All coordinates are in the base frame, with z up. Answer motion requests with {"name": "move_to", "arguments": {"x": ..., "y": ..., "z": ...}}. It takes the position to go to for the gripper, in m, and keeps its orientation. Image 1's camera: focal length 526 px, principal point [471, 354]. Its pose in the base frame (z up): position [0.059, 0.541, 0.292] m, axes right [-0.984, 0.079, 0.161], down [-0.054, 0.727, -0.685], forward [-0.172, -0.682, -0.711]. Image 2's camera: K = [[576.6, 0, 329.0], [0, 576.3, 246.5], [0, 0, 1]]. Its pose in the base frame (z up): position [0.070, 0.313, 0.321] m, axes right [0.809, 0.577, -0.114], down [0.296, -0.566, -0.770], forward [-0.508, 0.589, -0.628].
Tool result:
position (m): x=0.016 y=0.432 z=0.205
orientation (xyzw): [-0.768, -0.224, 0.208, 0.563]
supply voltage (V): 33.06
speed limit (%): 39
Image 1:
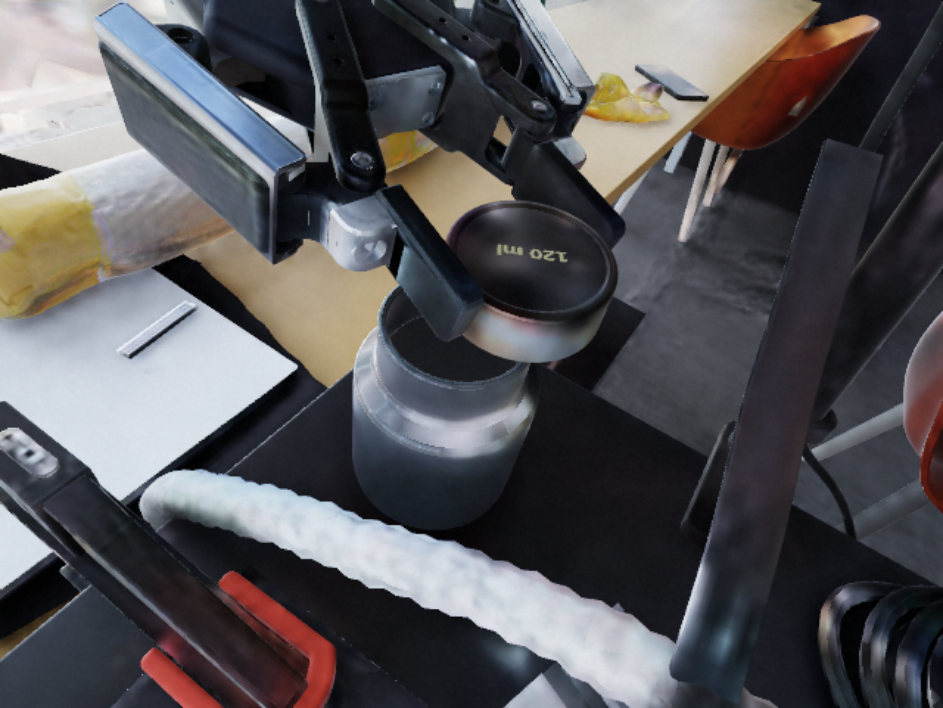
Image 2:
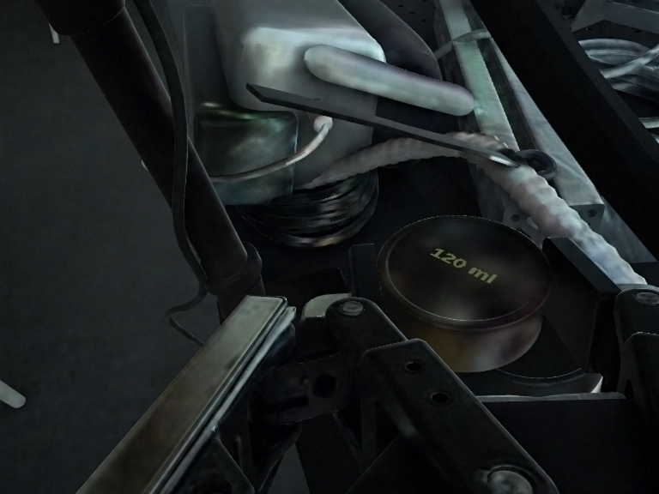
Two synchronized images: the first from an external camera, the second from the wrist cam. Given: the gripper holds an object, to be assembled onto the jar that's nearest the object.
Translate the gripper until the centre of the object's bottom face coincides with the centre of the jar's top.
{"name": "move_to", "arguments": {"x": 0.034, "y": 0.441, "z": 0.202}}
